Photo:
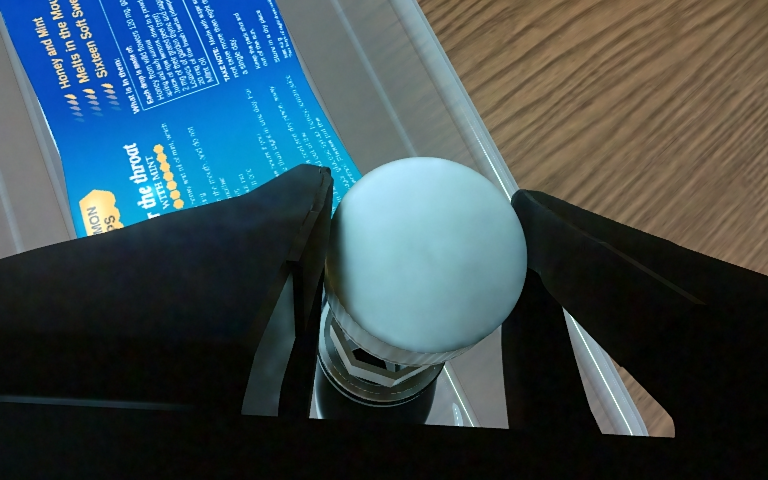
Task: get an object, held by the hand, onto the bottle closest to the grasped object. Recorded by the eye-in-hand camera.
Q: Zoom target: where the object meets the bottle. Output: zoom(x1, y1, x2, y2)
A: zoom(250, 110, 580, 440)
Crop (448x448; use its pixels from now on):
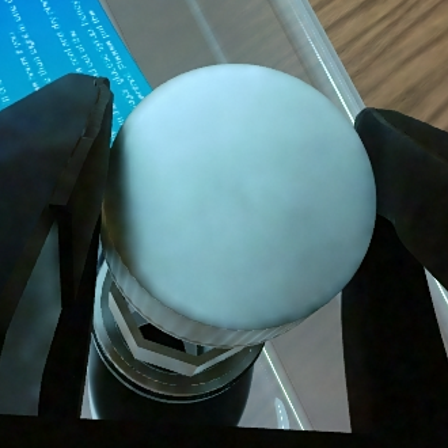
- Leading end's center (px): (223, 223)
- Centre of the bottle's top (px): (190, 284)
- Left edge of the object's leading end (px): (99, 220)
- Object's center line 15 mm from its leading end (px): (241, 191)
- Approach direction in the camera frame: [-0.08, 0.33, 0.94]
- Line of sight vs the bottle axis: 13°
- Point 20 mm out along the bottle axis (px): (205, 252)
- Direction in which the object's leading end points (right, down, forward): [-0.08, 0.28, 0.96]

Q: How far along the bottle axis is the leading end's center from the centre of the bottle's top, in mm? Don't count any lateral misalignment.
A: Hard to tell from nearly end-on: roughly 17 to 32 mm. A look from the side would help.
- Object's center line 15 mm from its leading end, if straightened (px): (241, 183)
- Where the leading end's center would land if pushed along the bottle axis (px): (198, 277)

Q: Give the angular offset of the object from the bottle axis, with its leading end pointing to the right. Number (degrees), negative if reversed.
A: 0

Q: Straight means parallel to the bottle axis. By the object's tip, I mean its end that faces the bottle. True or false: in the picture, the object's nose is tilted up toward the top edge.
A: True

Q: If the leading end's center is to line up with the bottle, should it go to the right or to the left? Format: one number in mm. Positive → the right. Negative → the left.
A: -1.1

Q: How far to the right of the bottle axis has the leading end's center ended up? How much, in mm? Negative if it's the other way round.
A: 1.1

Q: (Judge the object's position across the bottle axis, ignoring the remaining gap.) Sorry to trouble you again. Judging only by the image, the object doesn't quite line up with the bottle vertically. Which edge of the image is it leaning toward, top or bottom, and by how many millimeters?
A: Top, 1.2 mm
